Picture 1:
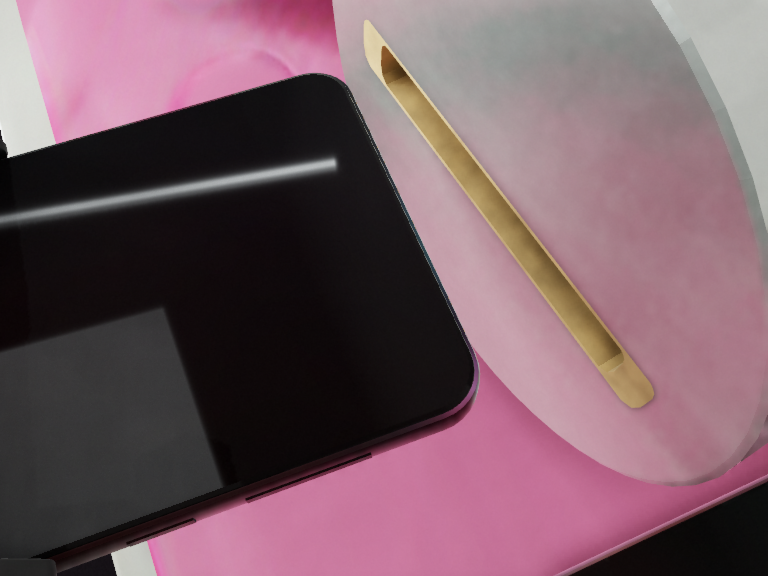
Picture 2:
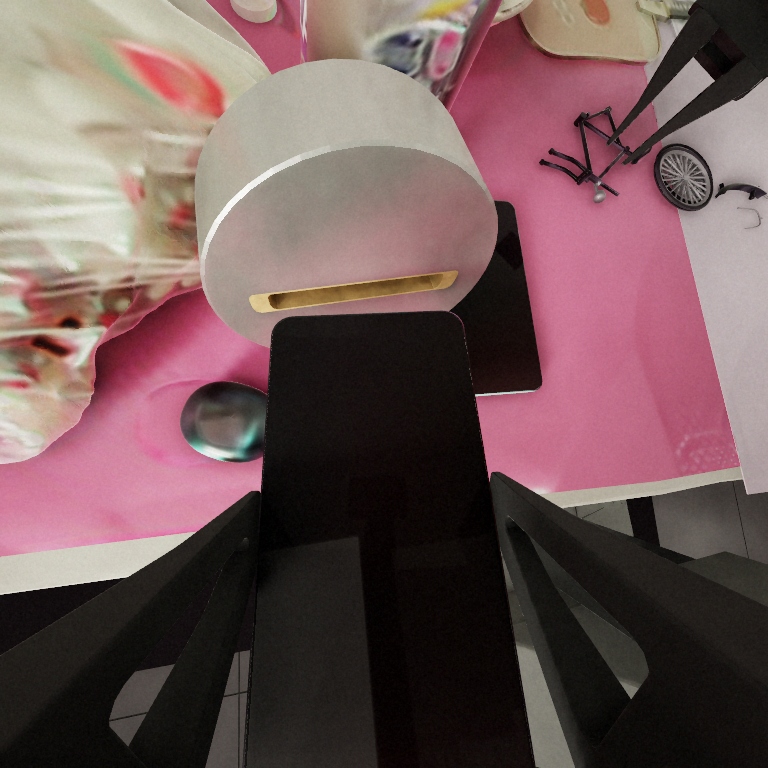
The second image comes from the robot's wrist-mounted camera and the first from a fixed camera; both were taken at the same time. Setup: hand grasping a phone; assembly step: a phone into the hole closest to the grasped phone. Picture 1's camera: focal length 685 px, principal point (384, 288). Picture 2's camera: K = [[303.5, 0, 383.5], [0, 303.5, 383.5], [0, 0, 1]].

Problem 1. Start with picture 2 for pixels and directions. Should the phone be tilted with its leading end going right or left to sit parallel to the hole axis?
Left
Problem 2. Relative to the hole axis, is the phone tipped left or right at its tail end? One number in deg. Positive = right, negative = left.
-11
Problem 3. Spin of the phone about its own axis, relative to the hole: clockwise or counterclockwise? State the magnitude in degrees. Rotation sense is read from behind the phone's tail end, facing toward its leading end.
Counterclockwise, 7°
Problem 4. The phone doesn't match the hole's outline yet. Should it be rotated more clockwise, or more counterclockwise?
It should be rotated more clockwise.
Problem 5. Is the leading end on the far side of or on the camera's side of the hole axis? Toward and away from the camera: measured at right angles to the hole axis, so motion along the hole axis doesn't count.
Camera's side
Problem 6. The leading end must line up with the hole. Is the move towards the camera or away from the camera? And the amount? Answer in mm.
Away, 7 mm
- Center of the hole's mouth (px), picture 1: (486, 198)
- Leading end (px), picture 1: (408, 216)
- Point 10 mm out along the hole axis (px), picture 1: (445, 219)
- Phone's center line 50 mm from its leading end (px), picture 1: (145, 299)
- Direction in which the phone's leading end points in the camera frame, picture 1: [0.94, -0.31, 0.13]
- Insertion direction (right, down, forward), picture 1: [0.86, -0.46, 0.23]
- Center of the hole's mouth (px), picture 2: (360, 291)
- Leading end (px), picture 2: (368, 316)
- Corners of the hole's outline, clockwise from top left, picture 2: (266, 294), (444, 273), (438, 288), (272, 310)
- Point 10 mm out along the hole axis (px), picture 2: (365, 308)
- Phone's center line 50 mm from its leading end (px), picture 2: (374, 430)
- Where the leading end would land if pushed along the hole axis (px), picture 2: (359, 281)
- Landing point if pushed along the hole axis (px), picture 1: (489, 174)
